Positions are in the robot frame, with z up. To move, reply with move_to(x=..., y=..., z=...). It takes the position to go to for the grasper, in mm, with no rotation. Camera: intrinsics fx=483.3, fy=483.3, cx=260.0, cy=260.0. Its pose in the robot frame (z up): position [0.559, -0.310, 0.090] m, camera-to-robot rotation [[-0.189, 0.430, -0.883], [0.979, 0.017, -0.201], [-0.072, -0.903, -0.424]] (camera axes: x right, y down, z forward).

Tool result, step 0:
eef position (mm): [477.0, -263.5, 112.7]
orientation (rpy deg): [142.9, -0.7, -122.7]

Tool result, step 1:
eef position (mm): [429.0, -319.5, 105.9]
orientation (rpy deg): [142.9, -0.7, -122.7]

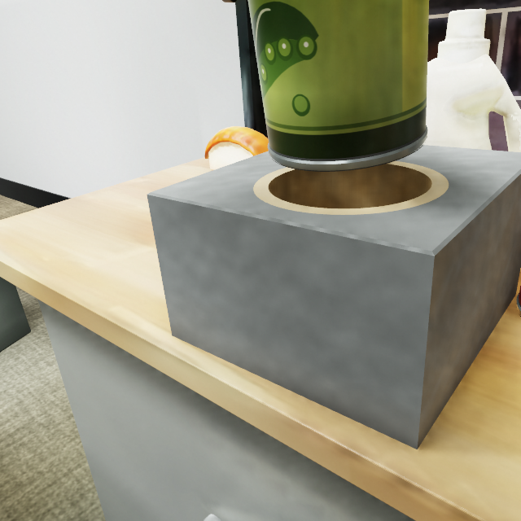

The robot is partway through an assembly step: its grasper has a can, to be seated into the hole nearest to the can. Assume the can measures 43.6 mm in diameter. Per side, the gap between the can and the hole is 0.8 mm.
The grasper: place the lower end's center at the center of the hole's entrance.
move_to(x=432.2, y=-318.7, z=95.3)
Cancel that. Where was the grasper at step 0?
[477.0, -263.5, 112.7]
